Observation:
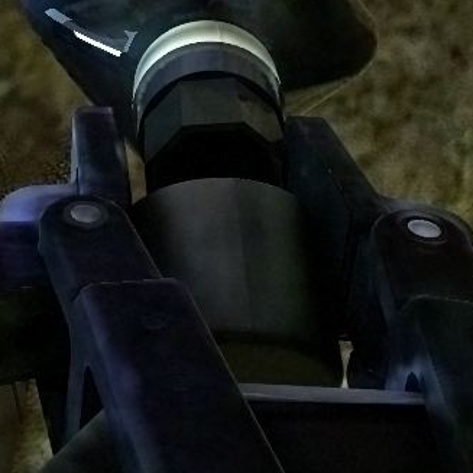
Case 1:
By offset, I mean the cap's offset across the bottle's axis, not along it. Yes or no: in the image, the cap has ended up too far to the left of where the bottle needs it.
Yes
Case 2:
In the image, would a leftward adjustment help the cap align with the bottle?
No
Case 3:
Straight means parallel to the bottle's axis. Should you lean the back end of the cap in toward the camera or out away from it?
toward
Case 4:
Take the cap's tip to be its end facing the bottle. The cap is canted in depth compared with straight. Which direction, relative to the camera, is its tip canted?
Toward the camera
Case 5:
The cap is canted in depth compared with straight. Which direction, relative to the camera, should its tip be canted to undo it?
Away from the camera
